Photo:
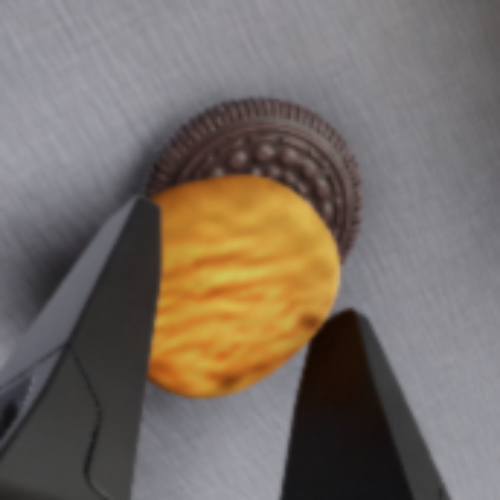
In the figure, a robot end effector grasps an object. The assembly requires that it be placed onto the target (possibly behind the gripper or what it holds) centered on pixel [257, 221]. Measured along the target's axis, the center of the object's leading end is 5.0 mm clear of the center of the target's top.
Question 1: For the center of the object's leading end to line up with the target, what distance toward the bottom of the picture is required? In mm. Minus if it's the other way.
-10
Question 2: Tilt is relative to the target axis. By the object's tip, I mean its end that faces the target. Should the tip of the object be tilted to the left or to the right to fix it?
The tip should be tilted to the right.
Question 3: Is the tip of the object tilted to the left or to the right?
The tip is tilted to the left.
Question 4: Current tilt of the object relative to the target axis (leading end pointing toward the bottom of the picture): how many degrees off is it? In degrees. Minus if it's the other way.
-7.1
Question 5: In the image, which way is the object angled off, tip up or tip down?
Tip up
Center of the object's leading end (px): (214, 284)
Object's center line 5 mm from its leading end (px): (222, 299)
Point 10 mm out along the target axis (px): (274, 239)
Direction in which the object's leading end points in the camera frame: [-0.26, -0.36, 0.90]
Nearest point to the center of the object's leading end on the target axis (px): (265, 230)
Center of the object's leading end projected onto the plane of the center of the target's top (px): (208, 273)
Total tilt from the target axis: 7.8°
